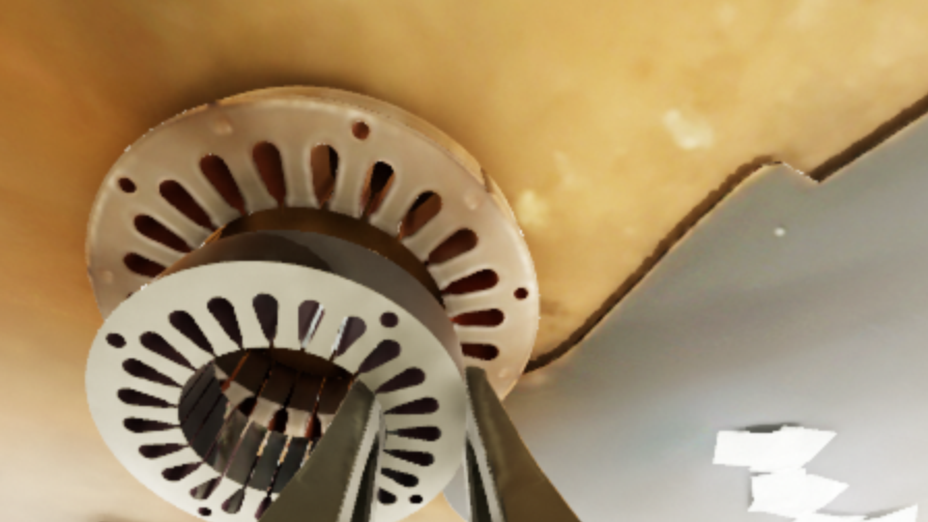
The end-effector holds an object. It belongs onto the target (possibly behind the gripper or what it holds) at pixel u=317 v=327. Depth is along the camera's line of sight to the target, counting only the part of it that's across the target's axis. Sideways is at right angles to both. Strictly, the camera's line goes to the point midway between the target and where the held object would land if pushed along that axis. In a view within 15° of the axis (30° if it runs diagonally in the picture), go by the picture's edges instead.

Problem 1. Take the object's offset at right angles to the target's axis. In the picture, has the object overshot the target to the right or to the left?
It has overshot to the right.

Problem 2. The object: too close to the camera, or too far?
Too far

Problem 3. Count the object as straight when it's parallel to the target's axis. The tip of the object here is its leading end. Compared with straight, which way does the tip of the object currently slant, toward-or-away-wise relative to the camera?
Away from the camera

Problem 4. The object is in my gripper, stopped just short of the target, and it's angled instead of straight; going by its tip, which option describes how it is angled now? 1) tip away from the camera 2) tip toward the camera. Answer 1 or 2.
1
